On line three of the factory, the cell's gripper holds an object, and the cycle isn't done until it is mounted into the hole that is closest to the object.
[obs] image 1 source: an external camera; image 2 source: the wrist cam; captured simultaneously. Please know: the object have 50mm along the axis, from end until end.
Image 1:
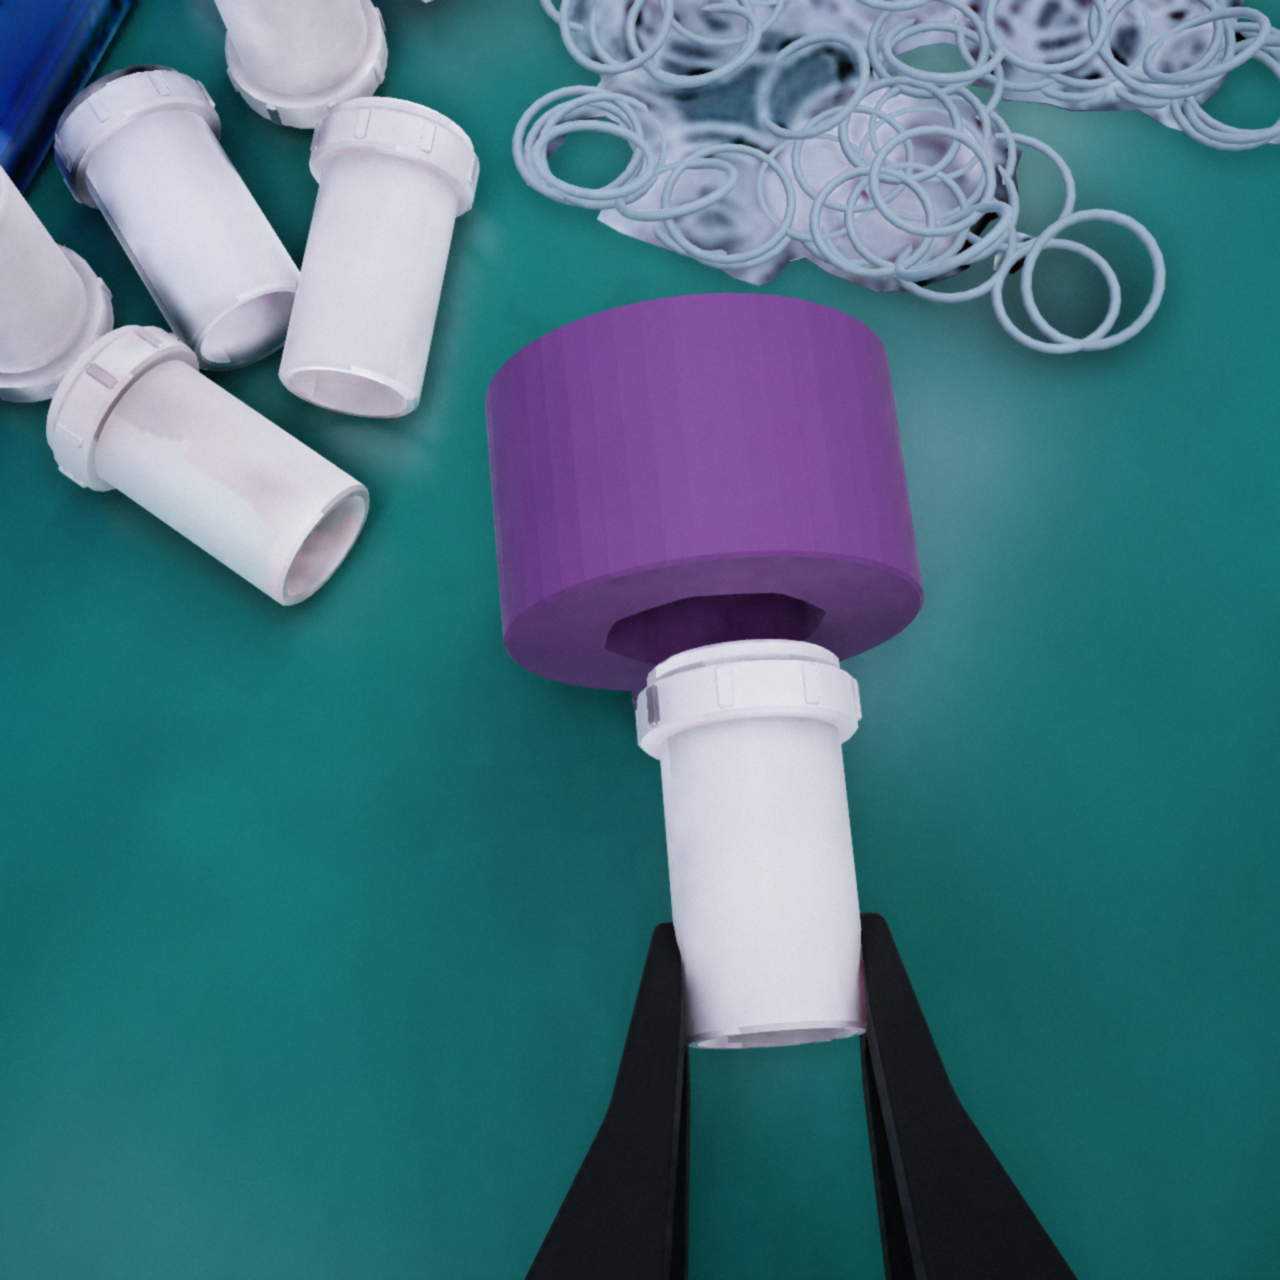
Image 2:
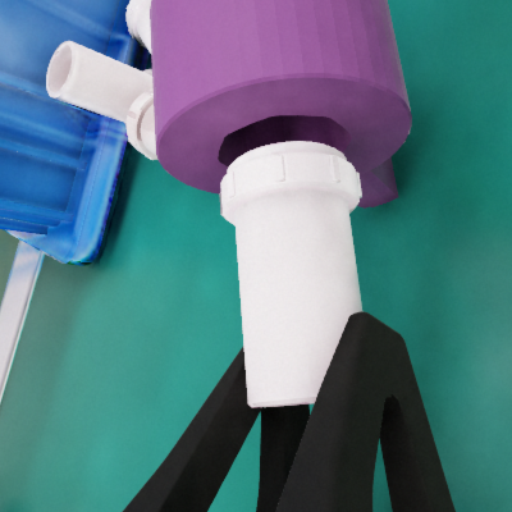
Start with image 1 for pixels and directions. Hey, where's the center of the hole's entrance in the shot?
(714, 630)

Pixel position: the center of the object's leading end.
(742, 667)

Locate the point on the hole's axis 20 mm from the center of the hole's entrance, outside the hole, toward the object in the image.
(729, 767)

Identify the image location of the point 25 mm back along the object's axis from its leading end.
(759, 845)

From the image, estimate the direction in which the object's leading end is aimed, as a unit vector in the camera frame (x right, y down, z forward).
[-0.07, -0.95, 0.31]

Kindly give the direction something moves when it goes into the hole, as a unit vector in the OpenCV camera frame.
[-0.10, -0.95, 0.30]

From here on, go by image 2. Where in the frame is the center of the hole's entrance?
(284, 149)

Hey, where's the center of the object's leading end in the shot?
(286, 167)

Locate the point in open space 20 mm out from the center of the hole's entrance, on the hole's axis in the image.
(294, 229)

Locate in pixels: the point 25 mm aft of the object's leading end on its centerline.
(297, 276)

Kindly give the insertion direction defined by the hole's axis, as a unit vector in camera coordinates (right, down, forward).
[-0.10, -0.94, 0.33]

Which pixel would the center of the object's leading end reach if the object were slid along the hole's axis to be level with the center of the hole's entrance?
(283, 138)

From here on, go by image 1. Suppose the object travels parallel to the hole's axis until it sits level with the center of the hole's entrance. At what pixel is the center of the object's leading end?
(736, 619)

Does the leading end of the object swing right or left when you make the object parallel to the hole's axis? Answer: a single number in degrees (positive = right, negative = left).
-1

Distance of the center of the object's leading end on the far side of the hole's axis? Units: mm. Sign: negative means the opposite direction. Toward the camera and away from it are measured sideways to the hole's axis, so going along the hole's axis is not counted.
-3.9

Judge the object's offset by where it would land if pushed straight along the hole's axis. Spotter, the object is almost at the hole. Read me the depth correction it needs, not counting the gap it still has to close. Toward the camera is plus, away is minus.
-3.9 mm
